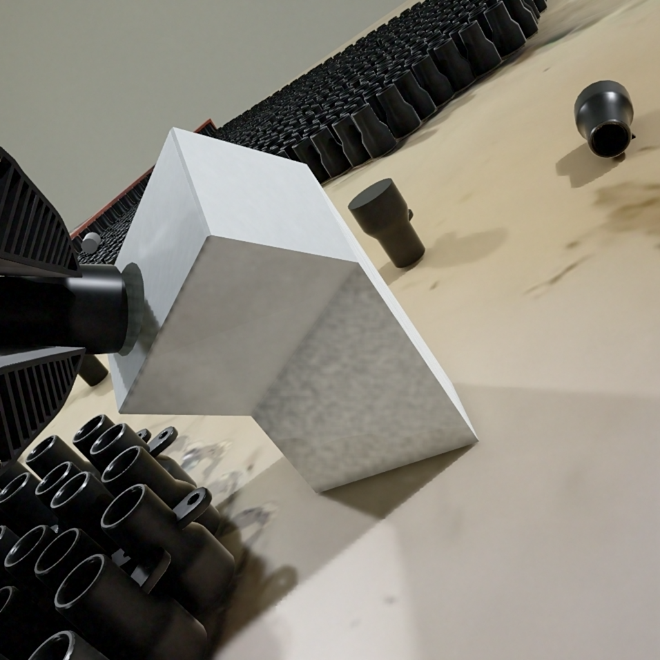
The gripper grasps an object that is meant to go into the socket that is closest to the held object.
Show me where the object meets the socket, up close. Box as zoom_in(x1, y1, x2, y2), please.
zoom_in(0, 200, 240, 440)
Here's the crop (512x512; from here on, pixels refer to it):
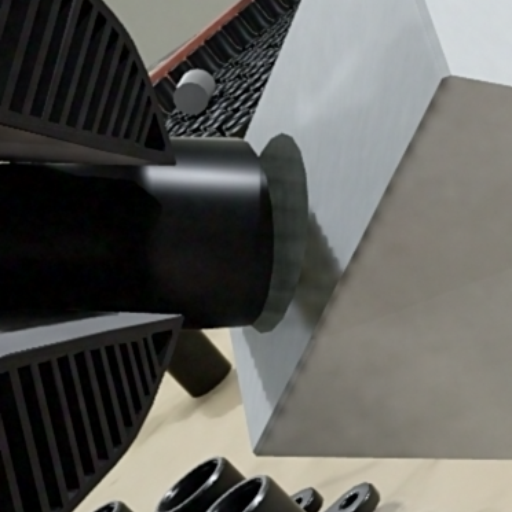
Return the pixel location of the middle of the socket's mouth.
x=271, y=232
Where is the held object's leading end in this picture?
x=240, y=233
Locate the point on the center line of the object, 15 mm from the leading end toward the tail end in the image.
x=127, y=235
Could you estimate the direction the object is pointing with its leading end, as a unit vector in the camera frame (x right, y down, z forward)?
[0.80, -0.04, 0.60]
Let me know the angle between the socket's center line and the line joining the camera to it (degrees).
71
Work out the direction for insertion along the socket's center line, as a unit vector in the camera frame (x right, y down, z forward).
[0.81, 0.09, 0.58]
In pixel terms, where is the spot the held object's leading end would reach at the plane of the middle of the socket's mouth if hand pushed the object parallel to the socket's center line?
x=257, y=234
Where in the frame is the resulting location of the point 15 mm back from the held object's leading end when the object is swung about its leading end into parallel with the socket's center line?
x=127, y=221
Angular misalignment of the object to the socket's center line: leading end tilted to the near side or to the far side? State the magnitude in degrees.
1° to the far side
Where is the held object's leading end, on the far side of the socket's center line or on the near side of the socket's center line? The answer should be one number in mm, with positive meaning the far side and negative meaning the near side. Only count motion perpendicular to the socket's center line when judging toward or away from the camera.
5.6
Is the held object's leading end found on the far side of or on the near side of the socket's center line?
far side
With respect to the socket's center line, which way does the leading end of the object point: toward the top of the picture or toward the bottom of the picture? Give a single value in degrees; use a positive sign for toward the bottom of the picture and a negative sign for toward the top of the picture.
-7
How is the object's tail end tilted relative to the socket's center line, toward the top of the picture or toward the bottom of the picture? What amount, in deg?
7° down
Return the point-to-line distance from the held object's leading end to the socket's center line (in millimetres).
5.6
